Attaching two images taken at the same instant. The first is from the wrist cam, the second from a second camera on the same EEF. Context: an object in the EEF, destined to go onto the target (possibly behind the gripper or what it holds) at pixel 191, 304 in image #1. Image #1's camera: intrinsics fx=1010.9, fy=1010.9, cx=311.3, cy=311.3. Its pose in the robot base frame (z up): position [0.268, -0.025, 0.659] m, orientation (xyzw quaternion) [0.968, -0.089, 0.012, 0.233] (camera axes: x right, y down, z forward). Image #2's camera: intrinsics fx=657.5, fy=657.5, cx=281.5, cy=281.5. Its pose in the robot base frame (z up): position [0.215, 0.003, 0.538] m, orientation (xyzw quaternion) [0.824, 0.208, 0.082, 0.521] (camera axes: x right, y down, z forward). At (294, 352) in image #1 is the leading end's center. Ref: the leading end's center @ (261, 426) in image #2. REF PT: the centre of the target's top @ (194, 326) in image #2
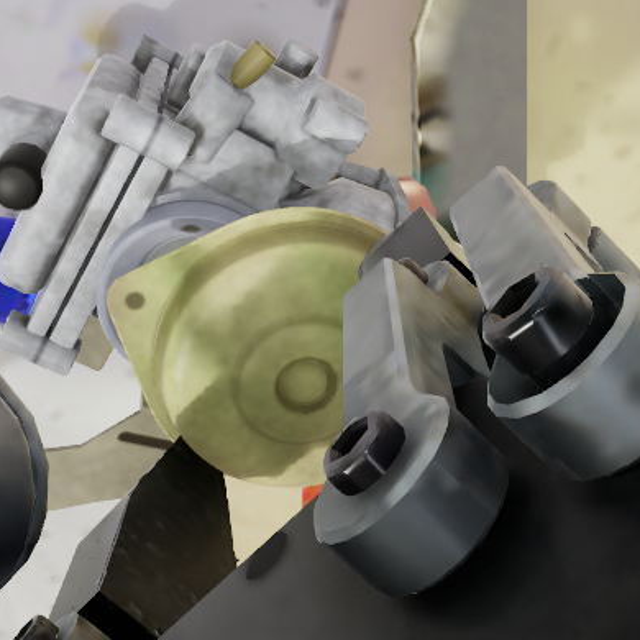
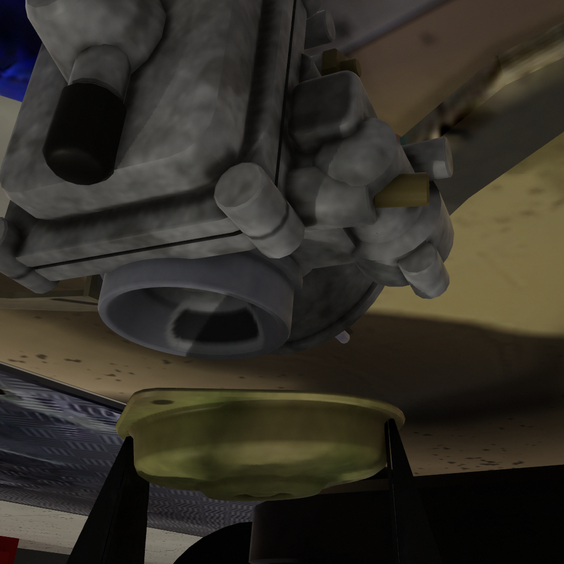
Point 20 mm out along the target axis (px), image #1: (186, 358)
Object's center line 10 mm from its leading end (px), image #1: (304, 380)
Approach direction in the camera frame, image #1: [-0.06, -0.45, 0.89]
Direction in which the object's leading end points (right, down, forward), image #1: [-0.18, -0.41, 0.89]
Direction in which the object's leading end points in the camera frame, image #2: [-0.04, -0.91, 0.41]
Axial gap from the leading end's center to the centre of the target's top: 1.37 cm
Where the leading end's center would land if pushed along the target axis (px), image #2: (268, 356)
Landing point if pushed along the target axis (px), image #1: (290, 316)
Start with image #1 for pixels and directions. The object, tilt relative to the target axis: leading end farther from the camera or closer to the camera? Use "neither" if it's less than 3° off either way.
neither
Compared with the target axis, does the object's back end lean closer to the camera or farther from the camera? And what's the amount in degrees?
Closer, 2°
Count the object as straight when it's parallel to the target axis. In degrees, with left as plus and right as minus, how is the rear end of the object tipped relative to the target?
-7°
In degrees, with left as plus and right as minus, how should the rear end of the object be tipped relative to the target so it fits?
+7°
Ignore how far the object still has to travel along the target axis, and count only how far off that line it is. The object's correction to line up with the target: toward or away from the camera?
Toward
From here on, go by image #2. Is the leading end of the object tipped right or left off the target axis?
Left
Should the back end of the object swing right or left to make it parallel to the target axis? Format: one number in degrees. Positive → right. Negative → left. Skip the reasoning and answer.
-7
